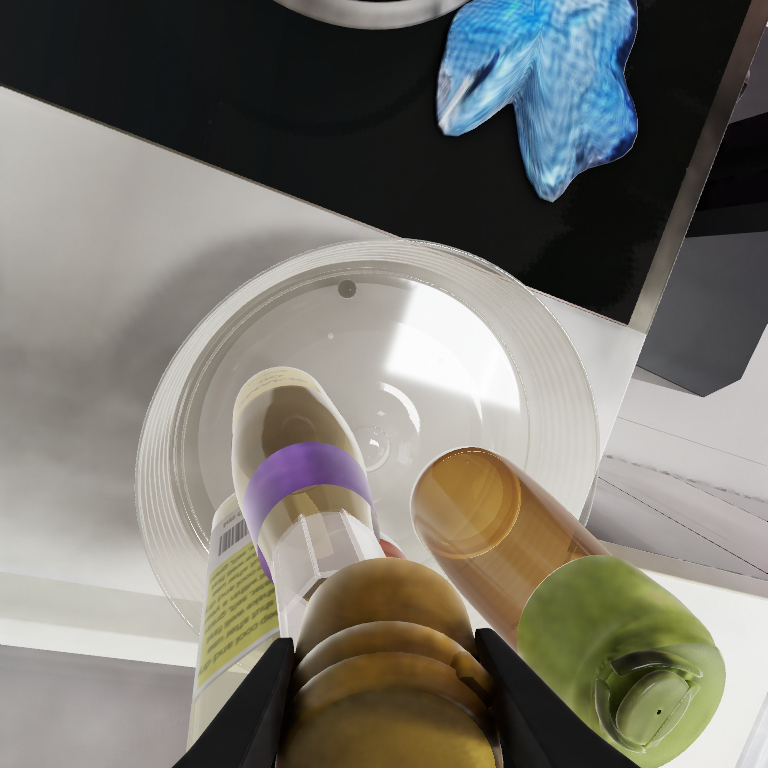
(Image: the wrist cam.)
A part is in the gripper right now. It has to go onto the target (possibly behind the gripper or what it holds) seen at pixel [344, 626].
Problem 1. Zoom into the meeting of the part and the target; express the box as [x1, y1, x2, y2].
[180, 398, 550, 768]
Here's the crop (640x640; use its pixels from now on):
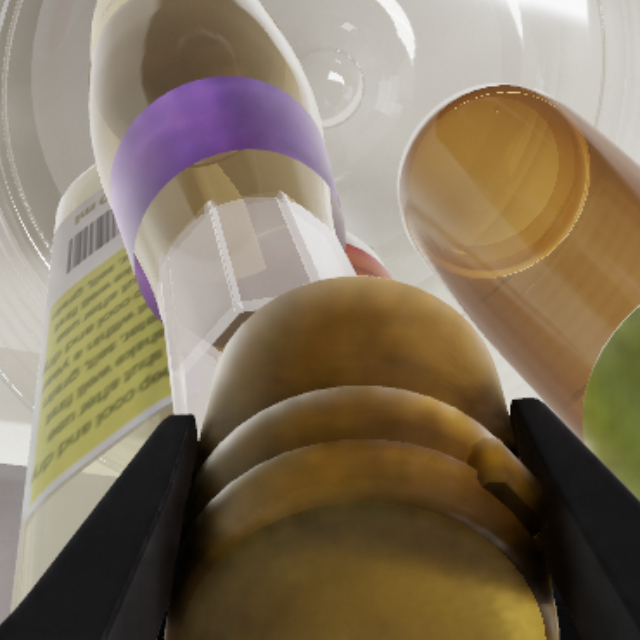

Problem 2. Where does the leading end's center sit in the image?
(355, 404)

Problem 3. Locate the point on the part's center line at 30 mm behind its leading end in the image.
(361, 629)

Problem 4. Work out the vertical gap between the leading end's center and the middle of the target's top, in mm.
7.4 mm

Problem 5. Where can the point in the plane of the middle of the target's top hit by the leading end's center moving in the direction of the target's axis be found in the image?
(340, 367)

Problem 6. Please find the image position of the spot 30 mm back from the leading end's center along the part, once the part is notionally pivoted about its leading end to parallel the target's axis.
(439, 613)

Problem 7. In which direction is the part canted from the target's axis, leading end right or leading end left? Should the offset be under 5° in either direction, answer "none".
Right

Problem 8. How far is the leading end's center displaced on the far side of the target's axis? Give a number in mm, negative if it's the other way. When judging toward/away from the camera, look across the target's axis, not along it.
-0.5

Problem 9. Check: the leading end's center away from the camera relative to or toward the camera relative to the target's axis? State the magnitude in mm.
Toward, 0.5 mm
